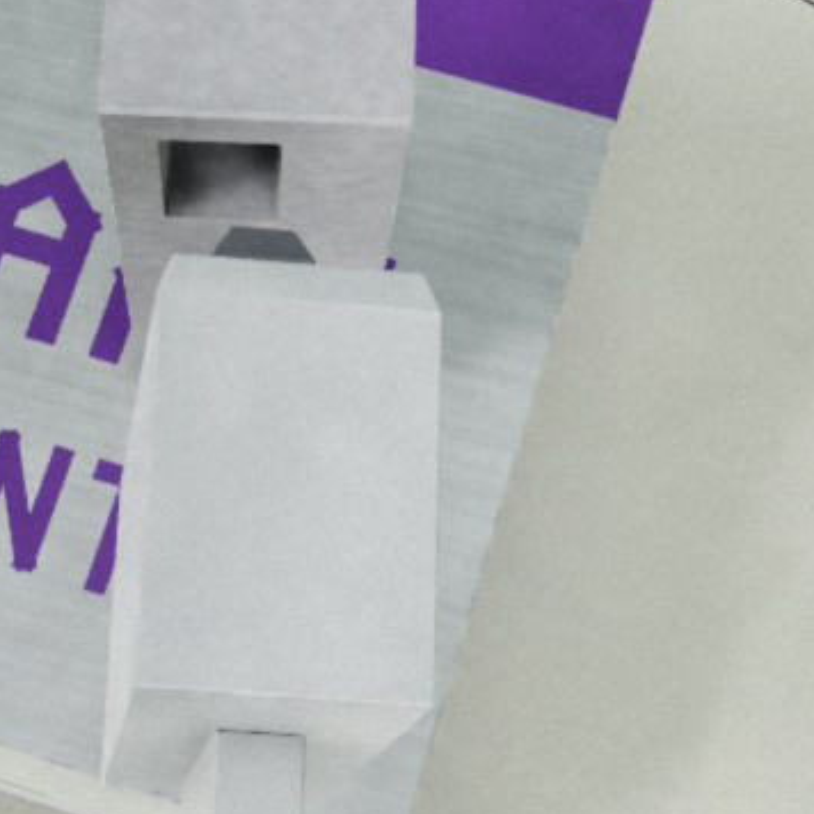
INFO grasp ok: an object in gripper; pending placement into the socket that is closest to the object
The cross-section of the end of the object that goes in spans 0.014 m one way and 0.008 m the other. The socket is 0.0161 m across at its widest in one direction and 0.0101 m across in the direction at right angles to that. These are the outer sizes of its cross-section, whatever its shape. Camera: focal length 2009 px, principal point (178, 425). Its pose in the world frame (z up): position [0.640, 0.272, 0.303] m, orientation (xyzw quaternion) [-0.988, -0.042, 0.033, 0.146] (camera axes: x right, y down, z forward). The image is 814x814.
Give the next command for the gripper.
Roll the object 6° anticlockwise, as seen from its tail end. Move the object 0.0031 m to the left and 0.0089 m away from the viewer. Then slide it straight in.

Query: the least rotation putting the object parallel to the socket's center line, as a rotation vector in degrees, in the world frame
[1, 0, 0]

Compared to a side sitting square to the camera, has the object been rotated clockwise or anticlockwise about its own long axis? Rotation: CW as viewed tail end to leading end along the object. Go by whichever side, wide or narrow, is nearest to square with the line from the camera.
clockwise
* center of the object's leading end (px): (254, 254)
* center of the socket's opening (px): (220, 182)
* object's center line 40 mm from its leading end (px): (230, 758)
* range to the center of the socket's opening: 17.2 cm
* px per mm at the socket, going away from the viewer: 4.8
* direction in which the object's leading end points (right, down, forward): [0.06, -0.95, 0.31]
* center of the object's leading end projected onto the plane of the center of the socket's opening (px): (260, 139)
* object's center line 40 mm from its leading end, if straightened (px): (229, 759)
